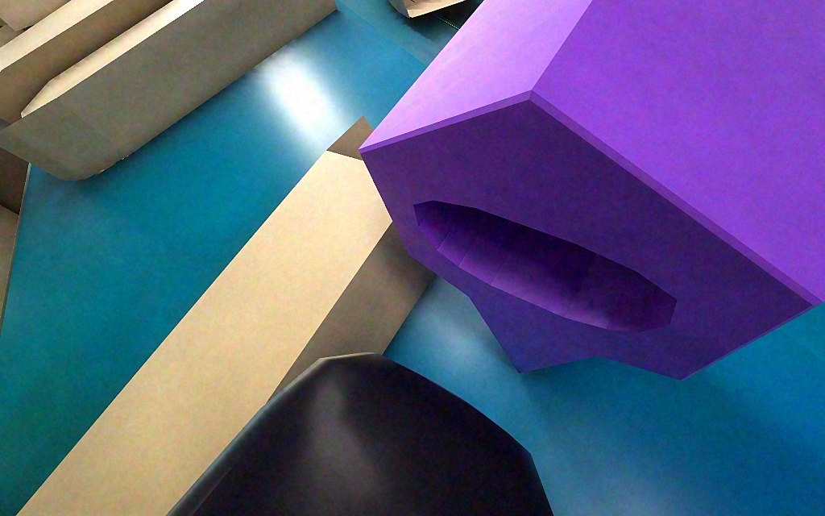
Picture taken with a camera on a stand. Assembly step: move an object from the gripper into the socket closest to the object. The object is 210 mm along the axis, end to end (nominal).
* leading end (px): (447, 400)
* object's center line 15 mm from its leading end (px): (400, 475)
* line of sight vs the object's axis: 73 degrees
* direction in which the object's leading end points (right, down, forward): [0.57, -0.65, 0.51]
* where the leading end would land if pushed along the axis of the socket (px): (521, 268)
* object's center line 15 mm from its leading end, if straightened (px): (403, 477)
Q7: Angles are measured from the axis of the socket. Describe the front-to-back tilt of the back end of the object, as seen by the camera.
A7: Leaning toward the camera
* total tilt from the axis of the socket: 14 degrees
